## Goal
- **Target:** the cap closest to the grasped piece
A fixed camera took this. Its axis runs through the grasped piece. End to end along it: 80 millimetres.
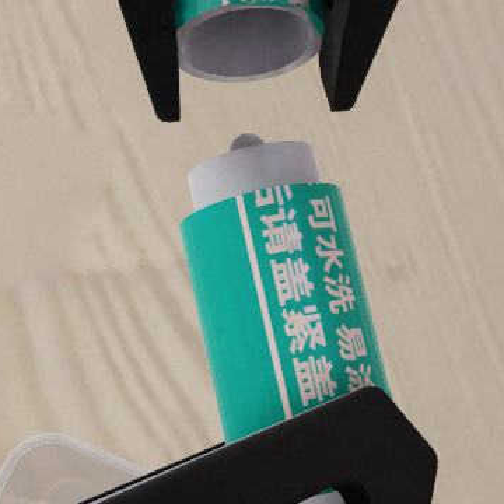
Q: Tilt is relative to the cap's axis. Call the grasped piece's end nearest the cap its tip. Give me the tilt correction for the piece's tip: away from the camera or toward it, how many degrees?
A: Away from the camera, 9°
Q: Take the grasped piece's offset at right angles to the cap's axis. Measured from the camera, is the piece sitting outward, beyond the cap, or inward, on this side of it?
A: Inward
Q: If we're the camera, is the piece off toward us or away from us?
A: toward us
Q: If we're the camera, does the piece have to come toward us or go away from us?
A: away from us
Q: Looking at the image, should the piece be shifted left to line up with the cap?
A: No
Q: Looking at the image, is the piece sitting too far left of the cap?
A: Yes
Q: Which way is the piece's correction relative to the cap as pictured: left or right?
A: Right
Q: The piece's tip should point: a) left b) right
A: b
